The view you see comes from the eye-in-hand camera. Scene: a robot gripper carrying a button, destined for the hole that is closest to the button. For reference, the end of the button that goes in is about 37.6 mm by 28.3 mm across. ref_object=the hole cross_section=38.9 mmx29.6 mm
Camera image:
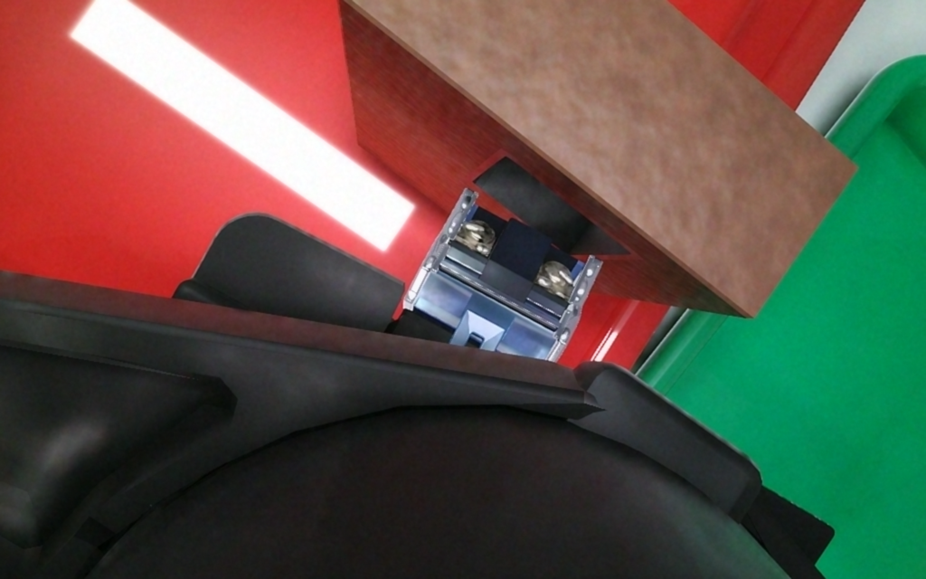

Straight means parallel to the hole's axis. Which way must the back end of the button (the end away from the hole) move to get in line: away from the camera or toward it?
Away from the camera

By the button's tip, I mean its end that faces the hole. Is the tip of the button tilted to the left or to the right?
The tip is tilted to the left.

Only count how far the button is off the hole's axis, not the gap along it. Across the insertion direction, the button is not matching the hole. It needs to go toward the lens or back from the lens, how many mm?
Back from the lens, 4.1 mm.

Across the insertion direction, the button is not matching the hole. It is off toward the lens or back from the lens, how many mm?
Toward the lens, 4.1 mm.

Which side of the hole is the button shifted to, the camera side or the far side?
The camera side, 4.1 mm.
